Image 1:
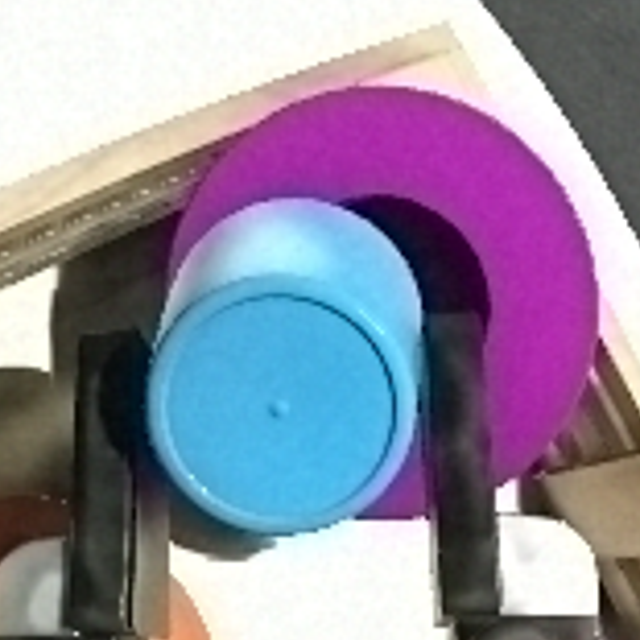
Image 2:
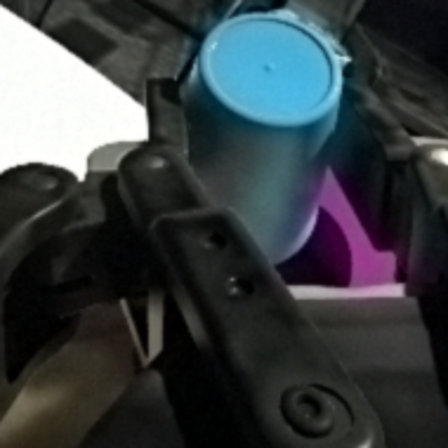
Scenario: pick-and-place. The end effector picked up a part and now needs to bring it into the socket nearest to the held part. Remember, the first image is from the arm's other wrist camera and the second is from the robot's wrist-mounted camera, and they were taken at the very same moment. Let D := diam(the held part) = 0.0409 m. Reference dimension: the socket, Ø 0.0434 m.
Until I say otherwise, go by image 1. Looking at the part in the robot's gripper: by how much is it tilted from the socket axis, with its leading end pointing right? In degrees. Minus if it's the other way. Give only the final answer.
-9

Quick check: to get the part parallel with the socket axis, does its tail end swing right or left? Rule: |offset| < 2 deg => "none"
left

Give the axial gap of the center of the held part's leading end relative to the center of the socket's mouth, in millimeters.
34 mm

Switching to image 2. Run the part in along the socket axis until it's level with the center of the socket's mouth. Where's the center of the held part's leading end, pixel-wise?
(242, 255)

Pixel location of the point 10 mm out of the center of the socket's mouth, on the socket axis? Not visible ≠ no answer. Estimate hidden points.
(274, 238)

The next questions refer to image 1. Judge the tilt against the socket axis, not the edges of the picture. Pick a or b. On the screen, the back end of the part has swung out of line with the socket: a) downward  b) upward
a

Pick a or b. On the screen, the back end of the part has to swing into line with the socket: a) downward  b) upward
b

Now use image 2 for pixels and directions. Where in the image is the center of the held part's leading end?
(237, 193)

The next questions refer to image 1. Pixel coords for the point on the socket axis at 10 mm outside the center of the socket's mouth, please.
(369, 314)

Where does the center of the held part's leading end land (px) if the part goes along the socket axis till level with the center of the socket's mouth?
(328, 305)

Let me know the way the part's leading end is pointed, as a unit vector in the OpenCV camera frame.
[-0.04, -0.22, 0.98]

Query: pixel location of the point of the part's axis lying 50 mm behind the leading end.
(279, 403)

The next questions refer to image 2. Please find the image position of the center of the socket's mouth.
(274, 255)

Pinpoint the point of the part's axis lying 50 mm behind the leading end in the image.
(267, 75)

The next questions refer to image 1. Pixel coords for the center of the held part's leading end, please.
(294, 326)

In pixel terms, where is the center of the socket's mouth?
(376, 308)
